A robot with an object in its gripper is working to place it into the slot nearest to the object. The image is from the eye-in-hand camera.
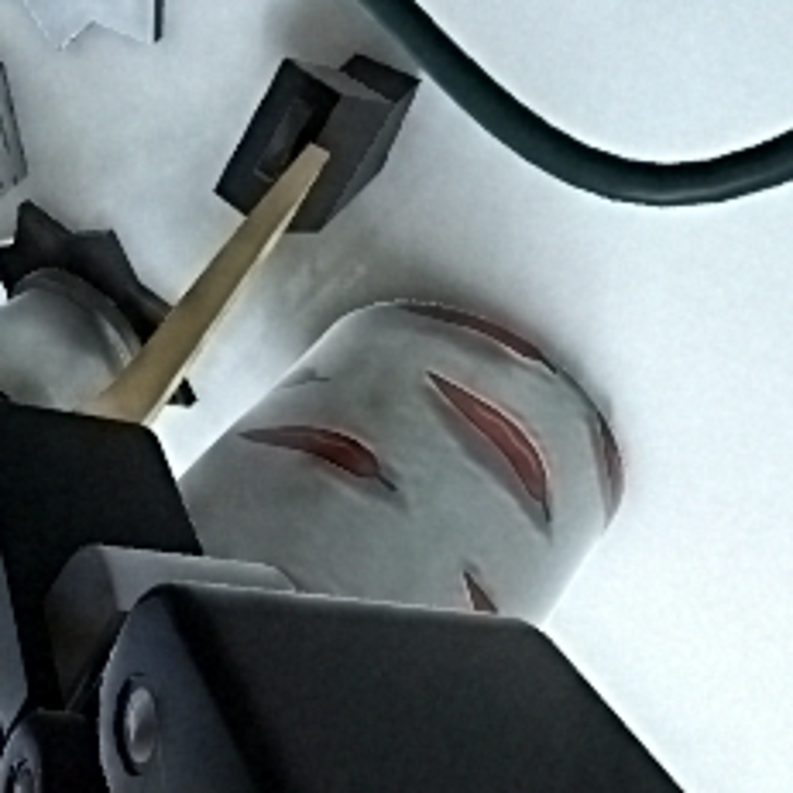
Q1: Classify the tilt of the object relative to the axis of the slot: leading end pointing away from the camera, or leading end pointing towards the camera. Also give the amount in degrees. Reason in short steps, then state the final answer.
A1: Leading end at (303, 178)
50 mm back along its center line: (273, 221)
If it were straight, that would be at (209, 171)
The difference has a component of 57.6 px towards the camera
At about 2.94 px/mm, that's 57.6 / 2.94 = 19.6 mm
Its rear end leans asin(19.6 / 50) = 23° that way, so its leading end points away from the camera
So: Away, 23°
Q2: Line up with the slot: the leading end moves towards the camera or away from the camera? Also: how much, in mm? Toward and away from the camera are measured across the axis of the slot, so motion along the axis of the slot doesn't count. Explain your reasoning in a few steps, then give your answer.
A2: Leading end at (303, 178), slot at (283, 141)
Gap along the axis ≈ 4.2 mm
Pushed straight in, it lands at (310, 178)
Its miss has a component of 31.8 px towards the camera
Scale that way ≈ 2.67 px/mm
Offset = 31.8 / 2.67 = 11.9 mm
So: Away, 11.9 mm
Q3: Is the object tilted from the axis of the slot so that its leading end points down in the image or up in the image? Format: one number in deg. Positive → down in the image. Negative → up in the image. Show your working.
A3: Leading end at (303, 178)
50 mm back along its center line: (273, 221)
If it were straight, that would be at (209, 171)
The difference has a component of 42.2 px down in the image
At about 3.53 px/mm, that's 42.2 / 3.53 = 12.0 mm
Its rear end leans asin(12.0 / 50) = 14° that way, so its leading end points up in the image
So: -14
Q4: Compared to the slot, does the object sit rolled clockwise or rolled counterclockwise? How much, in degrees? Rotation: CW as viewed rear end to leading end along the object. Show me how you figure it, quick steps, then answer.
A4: Across its leading end, its midline runs from (294, 173) to (313, 183)
Matched to the slot, that would run from (294, 173) to (313, 183)
So it's rolled about 0°
So: 0°
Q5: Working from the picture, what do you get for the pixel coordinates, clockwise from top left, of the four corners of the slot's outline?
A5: (294, 100), (311, 112), (273, 180), (256, 169)
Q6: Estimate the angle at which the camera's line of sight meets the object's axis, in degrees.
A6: 17°
